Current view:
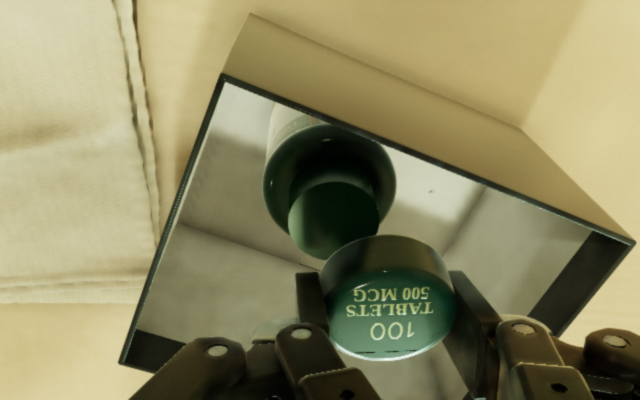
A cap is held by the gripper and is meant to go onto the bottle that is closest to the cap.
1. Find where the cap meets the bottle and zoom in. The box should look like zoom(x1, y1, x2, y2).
zoom(260, 110, 550, 400)
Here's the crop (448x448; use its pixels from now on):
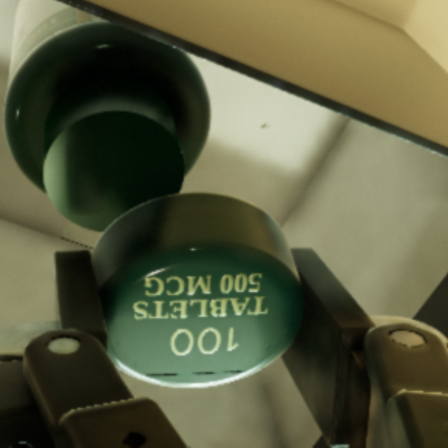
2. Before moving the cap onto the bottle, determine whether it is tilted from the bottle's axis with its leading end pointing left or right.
right
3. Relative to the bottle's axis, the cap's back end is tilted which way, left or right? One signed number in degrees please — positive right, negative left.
-2.6
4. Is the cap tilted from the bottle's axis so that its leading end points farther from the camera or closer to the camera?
closer
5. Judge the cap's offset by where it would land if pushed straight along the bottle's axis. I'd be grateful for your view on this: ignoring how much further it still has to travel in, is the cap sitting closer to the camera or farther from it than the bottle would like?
farther
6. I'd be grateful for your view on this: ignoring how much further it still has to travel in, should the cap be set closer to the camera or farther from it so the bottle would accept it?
closer
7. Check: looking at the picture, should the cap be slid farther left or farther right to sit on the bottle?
Farther left
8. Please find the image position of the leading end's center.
(188, 264)
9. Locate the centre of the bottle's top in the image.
(114, 174)
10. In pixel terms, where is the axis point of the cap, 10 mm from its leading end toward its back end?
(194, 303)
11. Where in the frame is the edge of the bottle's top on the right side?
(184, 161)
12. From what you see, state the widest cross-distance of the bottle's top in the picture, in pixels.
142
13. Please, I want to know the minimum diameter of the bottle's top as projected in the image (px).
121
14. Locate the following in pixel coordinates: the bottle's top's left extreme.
(43, 186)
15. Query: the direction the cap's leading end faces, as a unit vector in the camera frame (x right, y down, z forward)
[-0.02, -0.61, 0.79]
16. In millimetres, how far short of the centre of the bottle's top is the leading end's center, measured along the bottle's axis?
23.4 mm
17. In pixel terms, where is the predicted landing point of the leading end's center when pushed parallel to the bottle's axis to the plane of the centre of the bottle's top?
(173, 201)
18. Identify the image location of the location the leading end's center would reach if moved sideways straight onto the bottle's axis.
(121, 235)
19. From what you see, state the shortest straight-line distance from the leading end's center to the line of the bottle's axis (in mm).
15.2
